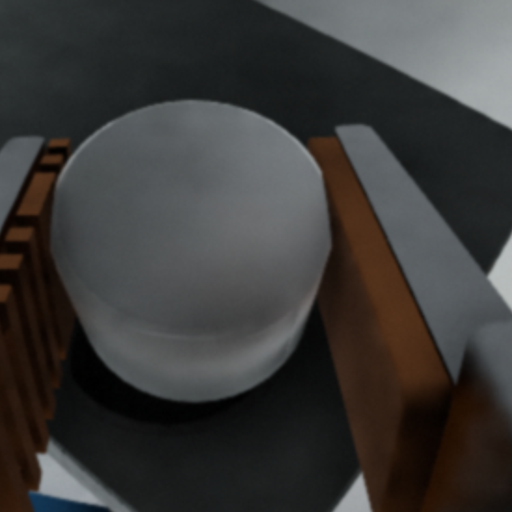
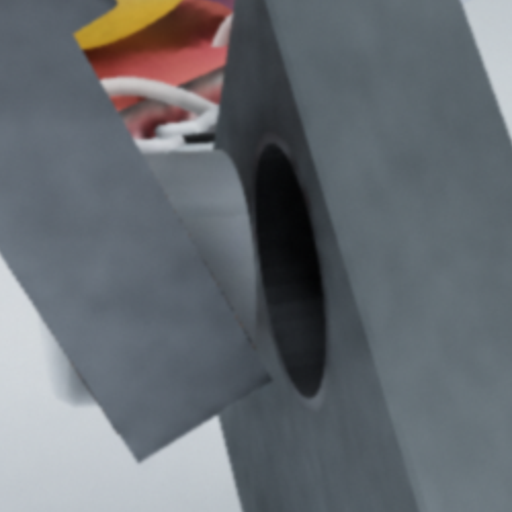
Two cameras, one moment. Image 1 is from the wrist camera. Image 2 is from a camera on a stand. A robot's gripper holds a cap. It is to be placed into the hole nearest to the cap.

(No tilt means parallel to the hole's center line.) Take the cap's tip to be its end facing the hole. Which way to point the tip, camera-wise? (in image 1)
Toward the camera.

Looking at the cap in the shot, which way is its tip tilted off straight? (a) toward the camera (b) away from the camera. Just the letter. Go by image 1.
b

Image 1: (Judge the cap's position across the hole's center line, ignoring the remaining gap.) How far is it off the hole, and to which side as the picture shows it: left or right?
3.3 mm to the right

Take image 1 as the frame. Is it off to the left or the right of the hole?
right
